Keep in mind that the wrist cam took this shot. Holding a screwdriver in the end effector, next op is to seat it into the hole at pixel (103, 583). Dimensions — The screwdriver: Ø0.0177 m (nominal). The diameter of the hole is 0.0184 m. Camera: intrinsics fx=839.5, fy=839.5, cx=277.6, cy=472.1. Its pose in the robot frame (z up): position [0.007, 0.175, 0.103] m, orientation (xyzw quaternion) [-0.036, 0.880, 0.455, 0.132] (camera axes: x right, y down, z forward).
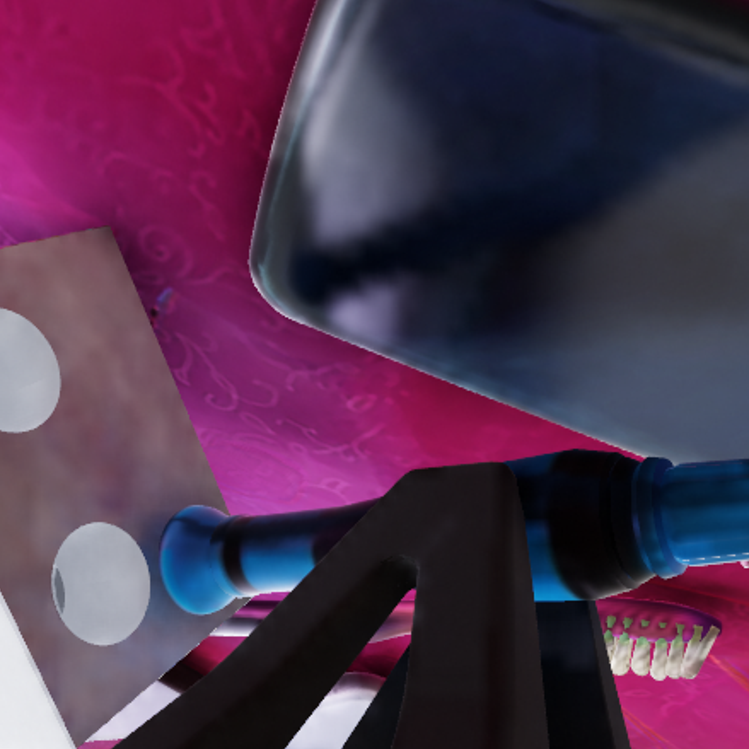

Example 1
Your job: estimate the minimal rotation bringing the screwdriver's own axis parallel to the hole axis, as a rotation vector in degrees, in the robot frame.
[2, -3, 0]
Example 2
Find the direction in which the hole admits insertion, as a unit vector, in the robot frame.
[0.82, 0.57, 0.00]
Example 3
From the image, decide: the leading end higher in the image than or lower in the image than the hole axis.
Higher
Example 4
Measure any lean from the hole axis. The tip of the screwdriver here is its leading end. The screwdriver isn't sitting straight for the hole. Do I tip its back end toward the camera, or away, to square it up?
Away
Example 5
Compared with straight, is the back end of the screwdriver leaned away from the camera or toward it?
Toward the camera
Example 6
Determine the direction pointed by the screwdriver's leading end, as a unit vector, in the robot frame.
[0.83, 0.56, -0.06]
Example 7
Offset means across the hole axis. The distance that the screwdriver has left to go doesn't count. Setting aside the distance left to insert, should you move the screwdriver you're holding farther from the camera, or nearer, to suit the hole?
Nearer
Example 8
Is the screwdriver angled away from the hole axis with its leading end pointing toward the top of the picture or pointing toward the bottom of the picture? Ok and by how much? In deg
Up, 3°
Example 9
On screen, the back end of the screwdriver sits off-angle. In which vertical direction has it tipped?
Down
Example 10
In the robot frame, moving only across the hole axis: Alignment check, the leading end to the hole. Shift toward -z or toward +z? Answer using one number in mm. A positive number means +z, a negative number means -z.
10.8
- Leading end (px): (197, 559)
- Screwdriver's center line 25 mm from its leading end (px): (317, 548)
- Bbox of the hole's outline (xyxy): [51, 522, 150, 645]
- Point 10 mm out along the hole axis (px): (147, 576)
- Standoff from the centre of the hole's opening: 4.4 mm
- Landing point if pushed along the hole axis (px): (178, 562)
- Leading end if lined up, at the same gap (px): (122, 580)
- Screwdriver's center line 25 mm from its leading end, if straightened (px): (319, 539)
